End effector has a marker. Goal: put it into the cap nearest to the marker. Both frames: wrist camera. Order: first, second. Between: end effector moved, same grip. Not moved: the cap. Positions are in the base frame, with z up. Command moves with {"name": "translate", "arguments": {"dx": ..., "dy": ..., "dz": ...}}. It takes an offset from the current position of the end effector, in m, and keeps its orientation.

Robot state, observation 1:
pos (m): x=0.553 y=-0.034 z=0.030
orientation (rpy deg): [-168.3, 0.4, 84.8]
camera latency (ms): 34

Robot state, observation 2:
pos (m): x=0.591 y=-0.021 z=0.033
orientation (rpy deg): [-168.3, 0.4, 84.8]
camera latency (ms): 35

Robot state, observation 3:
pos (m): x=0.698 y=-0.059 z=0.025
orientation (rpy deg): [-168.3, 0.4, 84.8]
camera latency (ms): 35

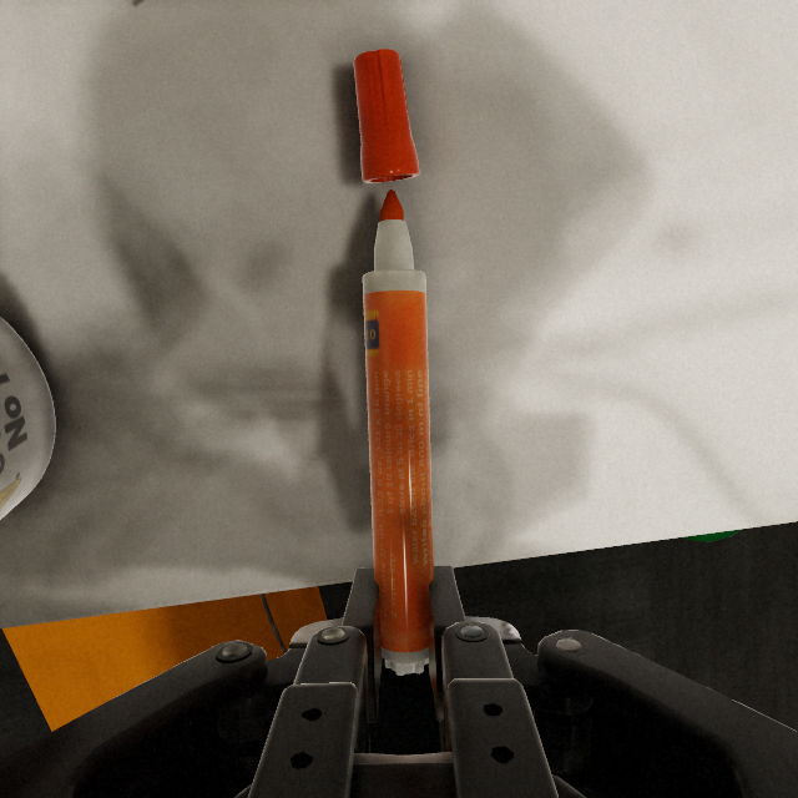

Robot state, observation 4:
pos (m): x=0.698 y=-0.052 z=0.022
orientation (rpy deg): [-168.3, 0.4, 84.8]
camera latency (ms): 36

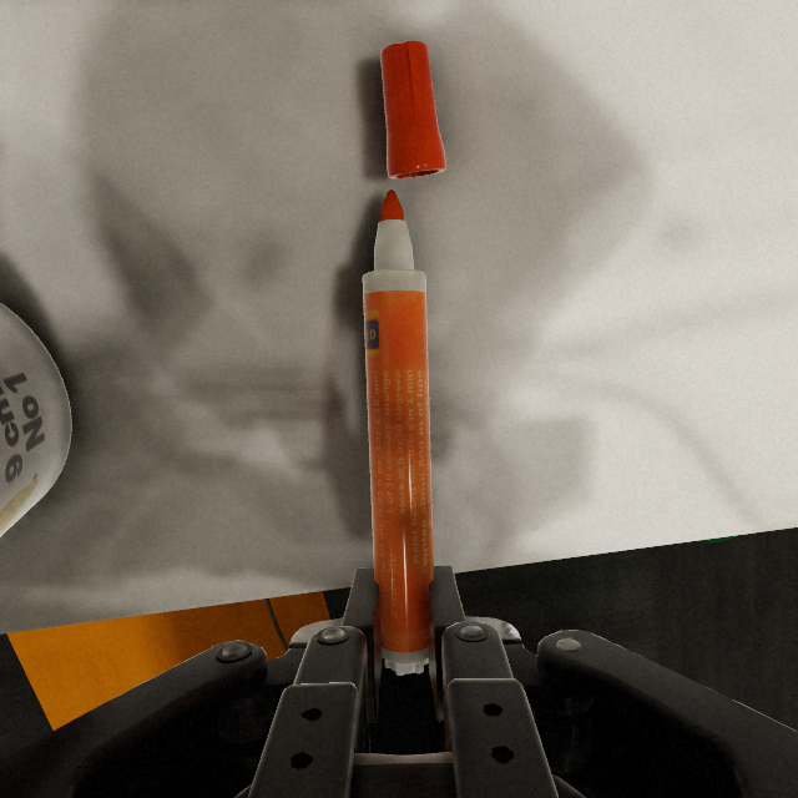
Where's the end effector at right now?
x=0.698 y=-0.052 z=0.022

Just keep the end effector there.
{"name": "translate", "arguments": {"dx": 0.000, "dy": 0.000, "dz": 0.000}}

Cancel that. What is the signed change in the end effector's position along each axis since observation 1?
x=0.145 y=-0.018 z=-0.008

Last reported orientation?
[-168.3, 0.4, 84.8]
